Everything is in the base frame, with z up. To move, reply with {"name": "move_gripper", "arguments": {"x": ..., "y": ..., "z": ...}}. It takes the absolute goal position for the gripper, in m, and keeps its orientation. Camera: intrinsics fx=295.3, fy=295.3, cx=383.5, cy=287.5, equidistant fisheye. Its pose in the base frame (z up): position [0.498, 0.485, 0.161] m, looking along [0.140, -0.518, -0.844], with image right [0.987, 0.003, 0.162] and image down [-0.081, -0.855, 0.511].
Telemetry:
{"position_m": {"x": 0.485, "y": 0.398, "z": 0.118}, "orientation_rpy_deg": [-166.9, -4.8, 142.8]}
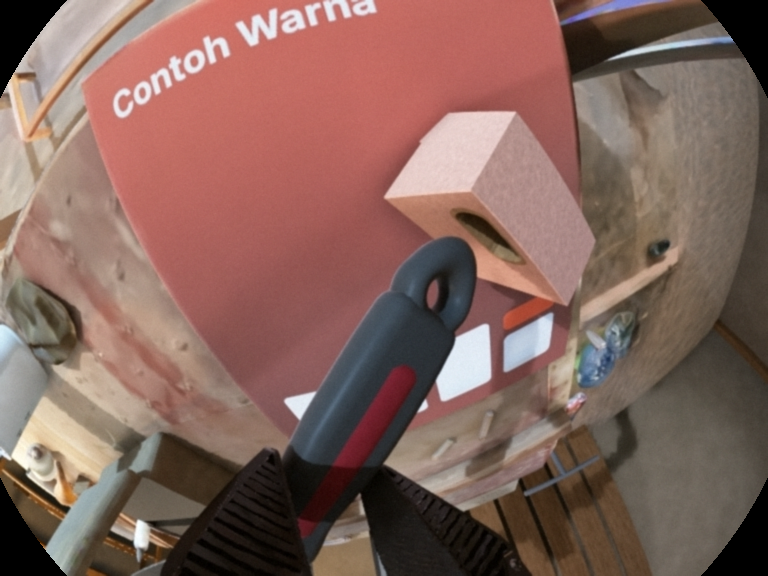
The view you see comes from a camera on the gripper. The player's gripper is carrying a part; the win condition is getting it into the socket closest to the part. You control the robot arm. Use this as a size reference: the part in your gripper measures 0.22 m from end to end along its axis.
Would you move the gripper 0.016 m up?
{"name": "move_gripper", "arguments": {"x": 0.485, "y": 0.398, "z": 0.134}}
